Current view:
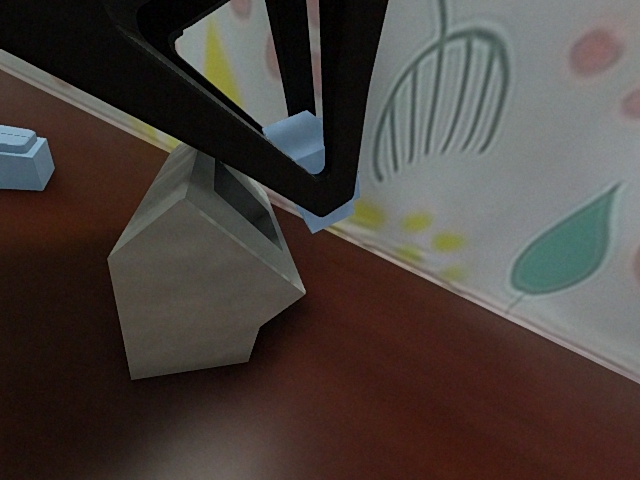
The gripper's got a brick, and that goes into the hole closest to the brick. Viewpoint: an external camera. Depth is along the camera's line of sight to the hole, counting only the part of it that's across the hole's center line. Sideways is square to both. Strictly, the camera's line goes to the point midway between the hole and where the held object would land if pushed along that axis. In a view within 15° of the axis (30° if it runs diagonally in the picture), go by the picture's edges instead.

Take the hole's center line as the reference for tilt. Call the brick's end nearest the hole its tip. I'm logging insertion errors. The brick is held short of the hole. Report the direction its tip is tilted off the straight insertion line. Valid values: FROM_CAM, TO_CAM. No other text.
TO_CAM
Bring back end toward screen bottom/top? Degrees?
Toward screen top, 13°
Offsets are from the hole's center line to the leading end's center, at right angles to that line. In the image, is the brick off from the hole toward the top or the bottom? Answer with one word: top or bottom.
bottom
